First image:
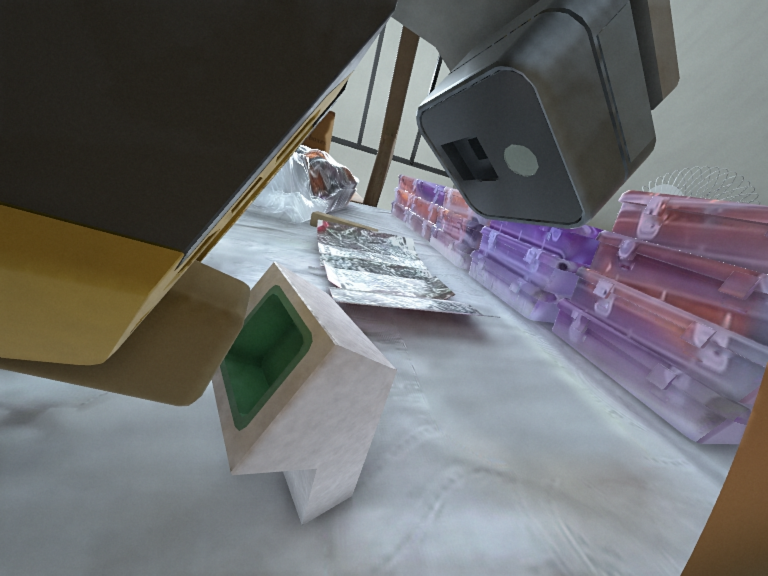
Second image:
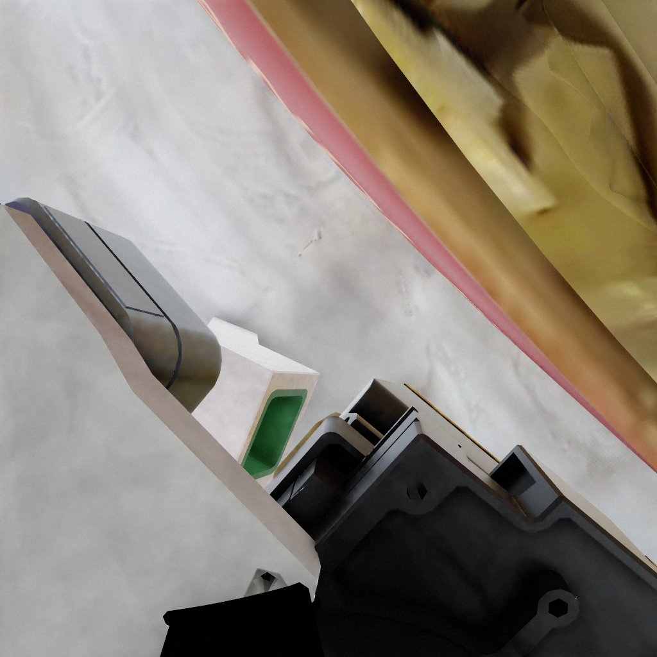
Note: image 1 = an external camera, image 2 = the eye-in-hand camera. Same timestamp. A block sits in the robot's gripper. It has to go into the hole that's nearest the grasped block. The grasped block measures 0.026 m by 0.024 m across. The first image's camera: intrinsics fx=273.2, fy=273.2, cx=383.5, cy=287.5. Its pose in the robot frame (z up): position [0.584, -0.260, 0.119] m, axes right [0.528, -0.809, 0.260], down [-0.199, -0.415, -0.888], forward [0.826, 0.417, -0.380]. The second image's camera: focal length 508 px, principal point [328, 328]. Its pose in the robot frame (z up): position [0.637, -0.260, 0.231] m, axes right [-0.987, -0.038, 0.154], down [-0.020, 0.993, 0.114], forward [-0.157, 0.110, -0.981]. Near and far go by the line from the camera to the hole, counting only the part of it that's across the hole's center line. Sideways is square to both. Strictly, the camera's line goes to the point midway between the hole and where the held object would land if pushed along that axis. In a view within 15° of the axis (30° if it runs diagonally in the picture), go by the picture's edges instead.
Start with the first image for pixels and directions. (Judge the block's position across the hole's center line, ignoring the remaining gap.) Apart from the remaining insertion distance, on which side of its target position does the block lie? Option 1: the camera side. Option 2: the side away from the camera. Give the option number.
1

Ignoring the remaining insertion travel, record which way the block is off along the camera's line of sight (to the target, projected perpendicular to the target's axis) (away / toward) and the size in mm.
Toward, 4 mm

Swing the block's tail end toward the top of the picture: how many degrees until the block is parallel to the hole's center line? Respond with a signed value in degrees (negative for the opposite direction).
-1

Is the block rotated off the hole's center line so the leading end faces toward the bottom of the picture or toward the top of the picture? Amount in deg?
1 degree down

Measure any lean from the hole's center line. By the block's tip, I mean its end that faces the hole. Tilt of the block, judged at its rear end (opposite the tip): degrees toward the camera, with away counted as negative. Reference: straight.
-21°
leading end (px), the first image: [228, 339]
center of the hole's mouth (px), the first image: [259, 348]
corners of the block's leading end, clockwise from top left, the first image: [254, 285], [247, 323], [194, 411], [215, 351]
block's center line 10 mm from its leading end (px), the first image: [184, 324]
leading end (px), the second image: [303, 440]
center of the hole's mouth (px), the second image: [273, 434]
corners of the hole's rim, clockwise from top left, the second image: [271, 397], [304, 395], [275, 467], [237, 479]
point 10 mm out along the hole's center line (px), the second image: [298, 448]
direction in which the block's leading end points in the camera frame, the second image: [-0.73, -0.66, 0.19]
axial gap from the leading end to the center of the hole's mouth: 11 mm
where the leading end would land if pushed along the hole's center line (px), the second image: [275, 425]
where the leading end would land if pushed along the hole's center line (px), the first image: [266, 351]
